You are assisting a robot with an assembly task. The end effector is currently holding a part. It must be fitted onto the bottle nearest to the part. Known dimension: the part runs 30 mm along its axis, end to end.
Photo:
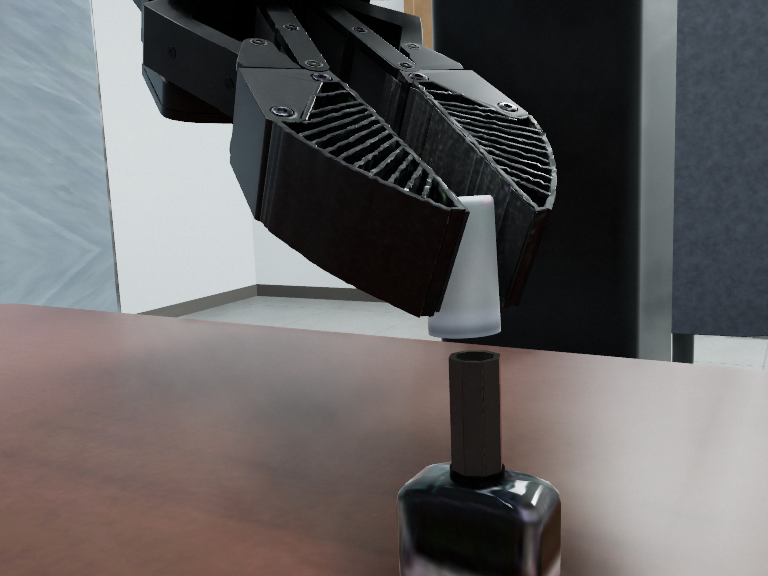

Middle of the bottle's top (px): (474, 356)
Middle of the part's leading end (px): (464, 331)
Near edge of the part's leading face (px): (464, 338)
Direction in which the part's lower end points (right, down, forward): [0.07, 0.99, 0.11]
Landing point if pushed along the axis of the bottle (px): (465, 360)
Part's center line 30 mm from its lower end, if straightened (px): (461, 197)
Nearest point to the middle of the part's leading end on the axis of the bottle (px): (473, 327)
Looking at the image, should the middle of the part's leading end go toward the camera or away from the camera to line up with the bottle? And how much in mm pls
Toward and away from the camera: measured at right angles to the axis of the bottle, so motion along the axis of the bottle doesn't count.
Away, 4.0 mm
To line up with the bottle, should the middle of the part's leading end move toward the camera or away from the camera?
Away
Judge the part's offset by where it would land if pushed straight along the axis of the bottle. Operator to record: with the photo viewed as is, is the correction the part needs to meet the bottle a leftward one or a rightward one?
Rightward
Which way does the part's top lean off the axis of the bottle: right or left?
Left
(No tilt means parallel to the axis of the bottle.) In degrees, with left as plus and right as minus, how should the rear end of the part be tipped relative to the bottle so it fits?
-2°
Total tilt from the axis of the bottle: 3 degrees
